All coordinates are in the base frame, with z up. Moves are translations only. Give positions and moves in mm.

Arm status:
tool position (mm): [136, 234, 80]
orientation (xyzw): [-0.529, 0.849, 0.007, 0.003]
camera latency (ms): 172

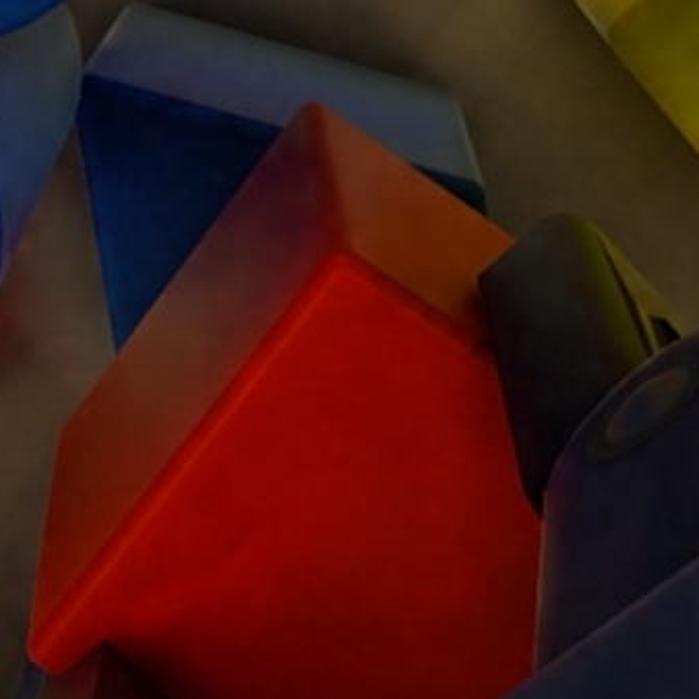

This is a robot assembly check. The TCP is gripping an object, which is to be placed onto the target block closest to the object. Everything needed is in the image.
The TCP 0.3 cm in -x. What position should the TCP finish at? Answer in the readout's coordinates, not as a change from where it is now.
[133, 234, 80]
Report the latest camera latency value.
172 ms
